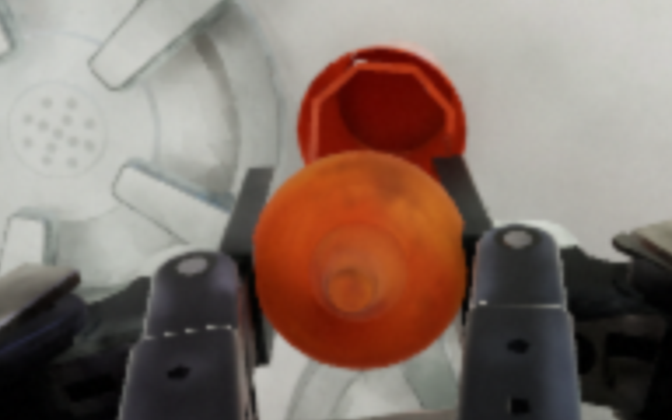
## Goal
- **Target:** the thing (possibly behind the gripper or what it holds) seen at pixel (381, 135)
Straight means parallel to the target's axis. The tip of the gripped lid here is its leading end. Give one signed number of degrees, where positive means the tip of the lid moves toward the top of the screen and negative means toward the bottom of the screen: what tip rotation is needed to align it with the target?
9.8
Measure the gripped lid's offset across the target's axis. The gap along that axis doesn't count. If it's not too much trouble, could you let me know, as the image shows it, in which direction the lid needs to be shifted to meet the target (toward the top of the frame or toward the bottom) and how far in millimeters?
Toward the top of the frame, 16.6 mm
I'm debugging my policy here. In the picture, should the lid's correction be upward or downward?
Upward
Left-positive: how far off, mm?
4.0 mm
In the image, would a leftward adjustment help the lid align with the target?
No
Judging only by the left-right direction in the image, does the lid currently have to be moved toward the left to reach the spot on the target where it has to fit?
No
